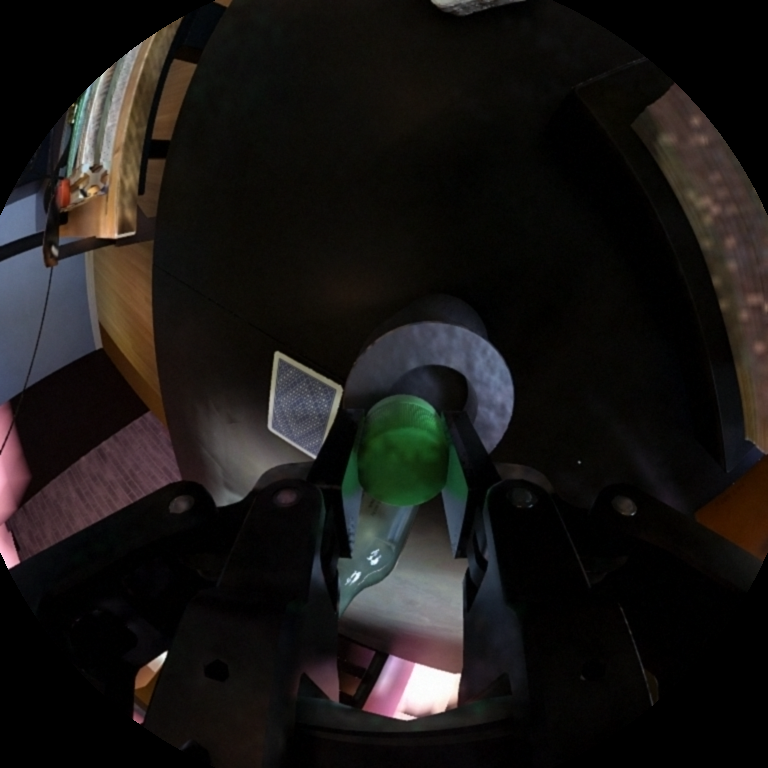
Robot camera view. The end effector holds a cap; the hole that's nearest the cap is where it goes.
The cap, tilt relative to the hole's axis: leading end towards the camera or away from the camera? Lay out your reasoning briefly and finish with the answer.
Leading end at (402, 430)
20 mm back along its center line: (403, 466)
If it were straight, that would be at (404, 468)
The difference has a component of 1.9 px towards the camera
At about 3.09 px/mm, that's 1.9 / 3.09 = 0.6 mm
Its rear end leans asin(0.6 / 20) = 2° that way, so its leading end points away from the camera
So: Away
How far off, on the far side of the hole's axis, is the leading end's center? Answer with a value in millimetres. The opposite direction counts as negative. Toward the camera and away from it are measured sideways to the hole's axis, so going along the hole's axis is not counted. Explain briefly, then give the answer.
Leading end at (402, 430), hole at (431, 410)
Gap along the axis ≈ 2.9 mm
Pushed straight in, it lands at (402, 426)
Its miss has a component of 11.0 px away from the camera
Scale that way ≈ 2.74 px/mm
Offset = 11.0 / 2.74 = 4.0 mm
So: 4.0
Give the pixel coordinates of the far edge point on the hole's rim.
(436, 450)
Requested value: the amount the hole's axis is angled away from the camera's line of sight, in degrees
26°
